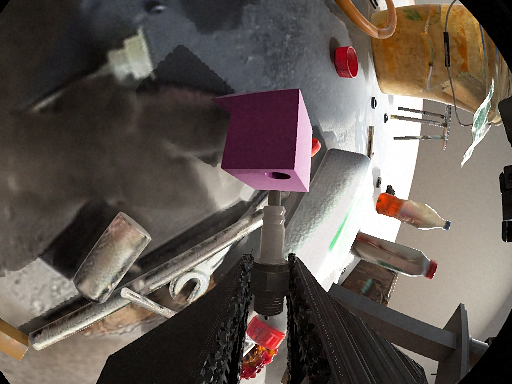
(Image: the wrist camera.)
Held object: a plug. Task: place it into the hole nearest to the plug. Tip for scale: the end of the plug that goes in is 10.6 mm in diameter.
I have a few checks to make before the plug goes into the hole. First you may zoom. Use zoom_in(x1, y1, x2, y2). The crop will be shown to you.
zoom_in(200, 130, 350, 280)
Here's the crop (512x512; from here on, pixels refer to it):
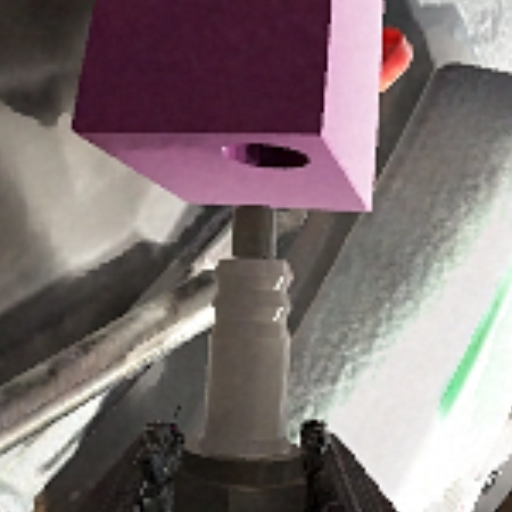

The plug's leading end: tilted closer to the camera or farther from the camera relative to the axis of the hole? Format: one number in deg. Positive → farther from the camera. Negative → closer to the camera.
-5

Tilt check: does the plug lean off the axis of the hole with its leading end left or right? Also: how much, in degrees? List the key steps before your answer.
Leading end at (255, 206)
30 mm back along its center line: (244, 433)
If it were straight, that would be at (227, 434)
The difference has a component of 17.2 px right
At about 7.69 px/mm, that's 17.2 / 7.69 = 2.2 mm
Its back end leans asin(2.2 / 30) = 4° that way, so its leading end points left
So: 4° left
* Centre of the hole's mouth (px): (266, 156)
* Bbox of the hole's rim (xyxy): [222, 143, 310, 168]
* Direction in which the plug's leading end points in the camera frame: [0.05, -0.99, 0.10]
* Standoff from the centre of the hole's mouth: 7.4 mm
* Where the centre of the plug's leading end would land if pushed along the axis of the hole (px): (261, 153)
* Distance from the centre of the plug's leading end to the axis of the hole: 1.7 mm
